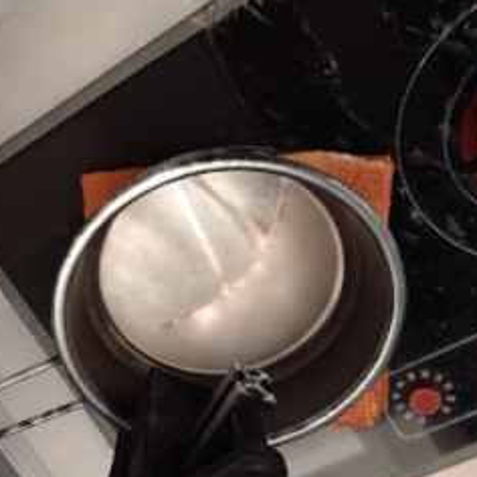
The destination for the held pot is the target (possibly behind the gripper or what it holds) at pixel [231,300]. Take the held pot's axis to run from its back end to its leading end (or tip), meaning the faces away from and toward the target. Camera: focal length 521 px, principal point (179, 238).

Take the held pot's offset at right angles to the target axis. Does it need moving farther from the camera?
Yes.
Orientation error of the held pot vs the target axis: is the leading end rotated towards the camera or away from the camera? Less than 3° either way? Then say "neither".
Towards
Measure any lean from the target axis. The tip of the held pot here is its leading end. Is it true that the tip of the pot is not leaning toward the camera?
No
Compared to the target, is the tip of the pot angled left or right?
Left.
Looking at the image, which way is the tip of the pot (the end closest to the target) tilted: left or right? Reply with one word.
left
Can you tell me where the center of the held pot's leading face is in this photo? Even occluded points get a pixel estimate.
(219, 276)
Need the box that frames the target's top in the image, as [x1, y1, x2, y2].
[75, 147, 391, 431]
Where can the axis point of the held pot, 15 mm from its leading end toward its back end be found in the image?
(224, 300)
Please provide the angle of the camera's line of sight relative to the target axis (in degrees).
21.5
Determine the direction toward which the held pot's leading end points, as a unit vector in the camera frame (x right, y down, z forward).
[-0.03, -0.42, 0.90]
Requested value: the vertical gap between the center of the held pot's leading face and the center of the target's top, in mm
16.8
